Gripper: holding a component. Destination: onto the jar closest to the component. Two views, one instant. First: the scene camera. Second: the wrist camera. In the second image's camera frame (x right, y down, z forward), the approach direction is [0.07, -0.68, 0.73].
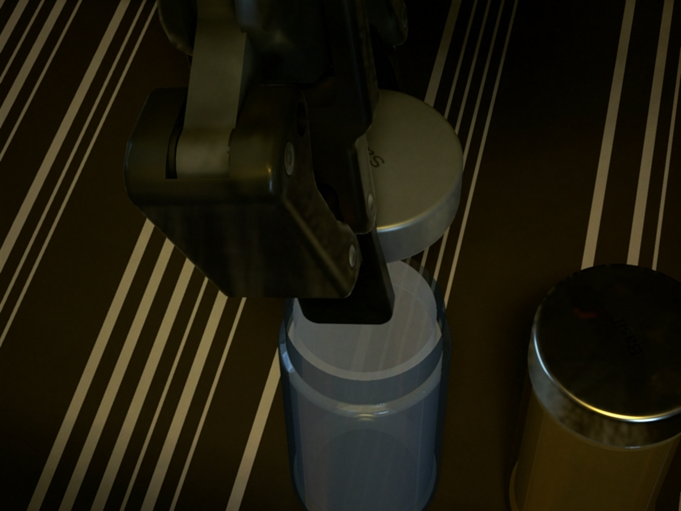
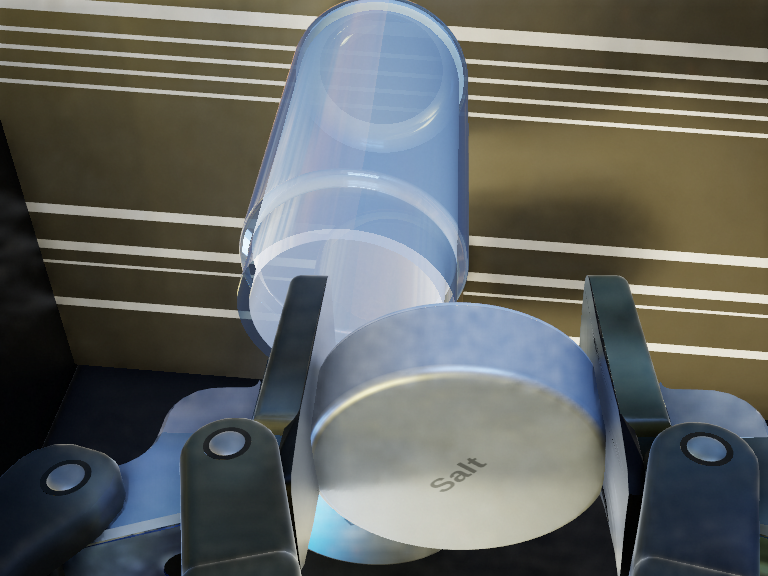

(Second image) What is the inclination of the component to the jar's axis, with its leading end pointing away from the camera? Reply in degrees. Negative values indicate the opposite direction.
0
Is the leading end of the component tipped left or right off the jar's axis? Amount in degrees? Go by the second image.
1 degree left
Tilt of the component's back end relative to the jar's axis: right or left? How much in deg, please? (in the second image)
1 degree right
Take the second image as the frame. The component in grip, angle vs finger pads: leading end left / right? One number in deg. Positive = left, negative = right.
0
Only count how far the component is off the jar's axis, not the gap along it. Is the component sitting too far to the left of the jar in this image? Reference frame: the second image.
No
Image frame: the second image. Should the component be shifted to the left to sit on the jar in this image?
Yes
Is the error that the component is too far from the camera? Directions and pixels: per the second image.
No
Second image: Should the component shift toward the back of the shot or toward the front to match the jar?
Toward the back
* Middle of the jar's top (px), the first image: (364, 336)
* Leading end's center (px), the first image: (366, 191)
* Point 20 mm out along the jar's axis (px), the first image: (364, 290)
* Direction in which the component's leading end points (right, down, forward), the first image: [0.01, 0.60, 0.80]
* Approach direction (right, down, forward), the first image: [0.02, 0.59, 0.81]
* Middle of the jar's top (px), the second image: (352, 271)
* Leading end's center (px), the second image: (455, 402)
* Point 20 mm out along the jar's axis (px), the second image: (340, 349)
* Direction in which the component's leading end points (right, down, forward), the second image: [0.05, -0.68, 0.73]
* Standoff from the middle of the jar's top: 32.8 mm
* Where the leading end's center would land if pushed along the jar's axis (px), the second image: (457, 263)
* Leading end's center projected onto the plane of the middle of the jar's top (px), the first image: (366, 271)
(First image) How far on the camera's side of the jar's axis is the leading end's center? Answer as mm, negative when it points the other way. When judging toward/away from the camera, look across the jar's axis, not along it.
-19.7
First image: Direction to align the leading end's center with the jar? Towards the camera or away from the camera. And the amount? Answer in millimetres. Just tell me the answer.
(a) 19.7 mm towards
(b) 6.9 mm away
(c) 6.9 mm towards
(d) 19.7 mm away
a
